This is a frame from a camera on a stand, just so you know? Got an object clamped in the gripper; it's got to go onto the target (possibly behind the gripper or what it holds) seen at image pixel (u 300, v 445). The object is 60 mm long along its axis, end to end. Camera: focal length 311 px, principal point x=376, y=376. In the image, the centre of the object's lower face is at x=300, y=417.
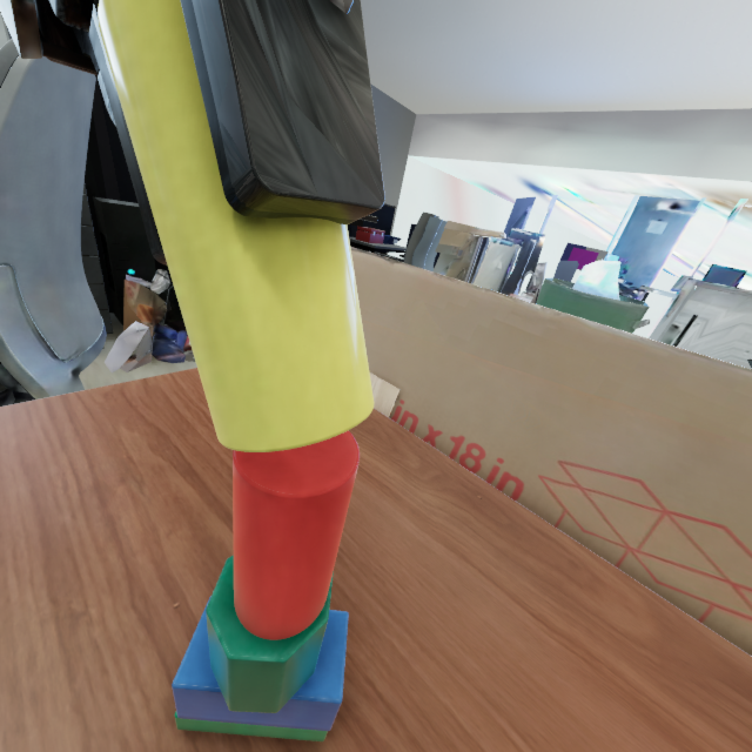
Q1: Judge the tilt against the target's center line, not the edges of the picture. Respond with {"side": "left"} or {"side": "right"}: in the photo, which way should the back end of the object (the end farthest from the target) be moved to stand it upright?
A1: {"side": "right"}
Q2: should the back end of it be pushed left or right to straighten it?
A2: right
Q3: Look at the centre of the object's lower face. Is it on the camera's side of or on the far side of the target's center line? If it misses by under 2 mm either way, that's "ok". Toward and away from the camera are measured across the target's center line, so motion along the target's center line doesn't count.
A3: camera's side
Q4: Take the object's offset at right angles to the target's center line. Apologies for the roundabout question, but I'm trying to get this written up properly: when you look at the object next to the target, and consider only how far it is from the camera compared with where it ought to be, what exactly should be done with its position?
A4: Move it farther from the camera
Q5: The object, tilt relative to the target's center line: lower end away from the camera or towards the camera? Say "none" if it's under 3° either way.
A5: towards
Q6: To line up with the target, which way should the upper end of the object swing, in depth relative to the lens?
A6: Toward the lens
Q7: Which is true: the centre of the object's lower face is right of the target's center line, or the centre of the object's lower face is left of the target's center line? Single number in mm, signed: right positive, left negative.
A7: -1
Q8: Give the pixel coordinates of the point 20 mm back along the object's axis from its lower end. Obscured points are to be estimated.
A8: x=279, y=315
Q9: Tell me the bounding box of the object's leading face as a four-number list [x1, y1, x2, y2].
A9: [218, 393, 374, 454]
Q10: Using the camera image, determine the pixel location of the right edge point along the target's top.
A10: x=360, y=449
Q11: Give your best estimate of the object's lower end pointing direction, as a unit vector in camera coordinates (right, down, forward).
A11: [0.13, 0.96, 0.23]
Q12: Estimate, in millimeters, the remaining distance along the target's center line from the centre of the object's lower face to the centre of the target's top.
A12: 14 mm
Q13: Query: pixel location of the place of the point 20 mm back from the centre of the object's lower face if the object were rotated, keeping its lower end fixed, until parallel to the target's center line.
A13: x=311, y=321
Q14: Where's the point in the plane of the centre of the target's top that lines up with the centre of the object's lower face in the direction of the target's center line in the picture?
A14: x=294, y=470
